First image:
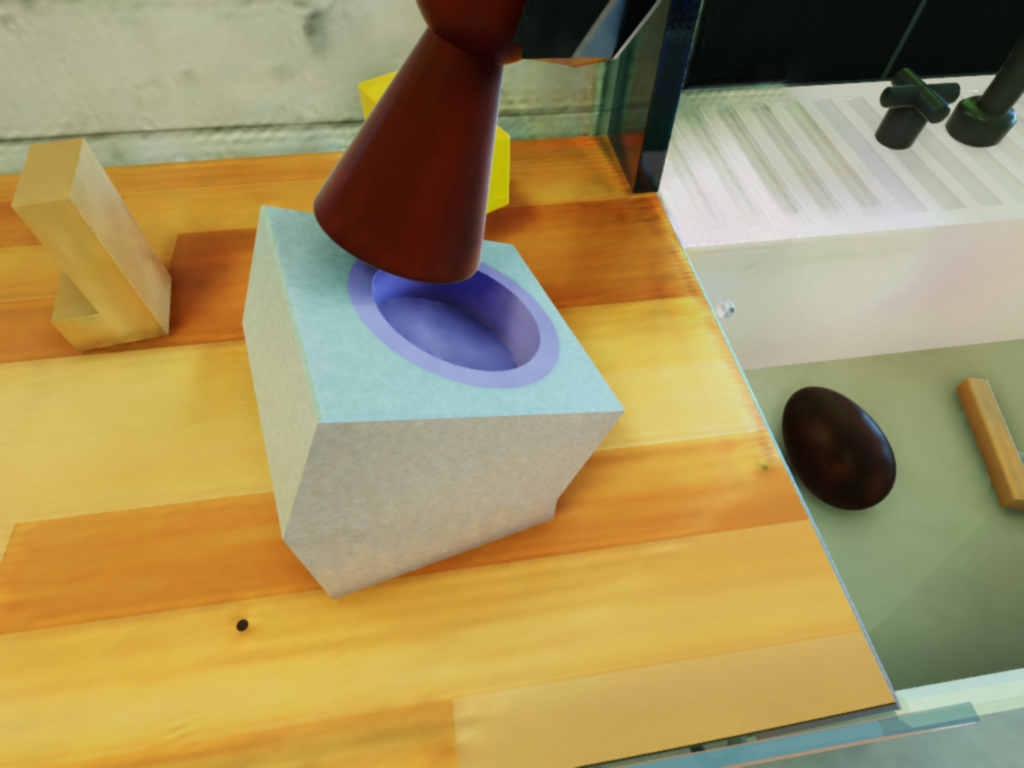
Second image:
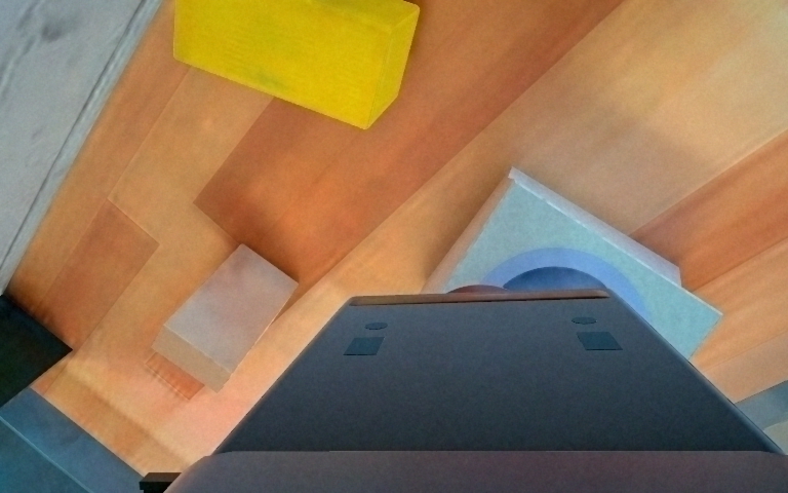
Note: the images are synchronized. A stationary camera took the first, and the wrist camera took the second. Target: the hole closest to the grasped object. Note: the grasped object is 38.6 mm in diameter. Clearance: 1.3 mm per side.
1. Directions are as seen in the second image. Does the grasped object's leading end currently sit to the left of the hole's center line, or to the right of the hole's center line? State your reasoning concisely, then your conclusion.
Leading end at (481, 355), hole at (553, 340)
Gap along the axis ≈ 7.9 mm
Pushed straight in, it lands at (481, 347)
Its miss has a component of 72.3 px to the left
Scale that way ≈ 3.64 px/mm
Offset = 72.3 / 3.64 = 19.9 mm
=> Left
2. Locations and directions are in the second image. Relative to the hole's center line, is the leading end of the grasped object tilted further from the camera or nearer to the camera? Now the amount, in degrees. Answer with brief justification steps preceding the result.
Leading end at (481, 355)
10 mm back along its center line: (481, 365)
If it were straight, that would be at (481, 366)
The difference has a component of 1.7 px nearer to the camera
At about 3.87 px/mm, that's 1.7 / 3.87 = 0.4 mm
Its tail end leans asin(0.4 / 10) = 2° that way, so its leading end points further from the camera
=> Further, 2°
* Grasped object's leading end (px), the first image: (399, 235)
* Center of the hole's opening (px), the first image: (460, 308)
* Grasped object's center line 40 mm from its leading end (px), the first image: (464, 53)
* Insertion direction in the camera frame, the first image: [-0.40, 0.70, 0.60]
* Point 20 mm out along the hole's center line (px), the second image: (563, 362)
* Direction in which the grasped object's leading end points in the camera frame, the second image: [0.13, -0.07, 0.99]
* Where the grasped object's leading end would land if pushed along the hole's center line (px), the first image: (390, 263)
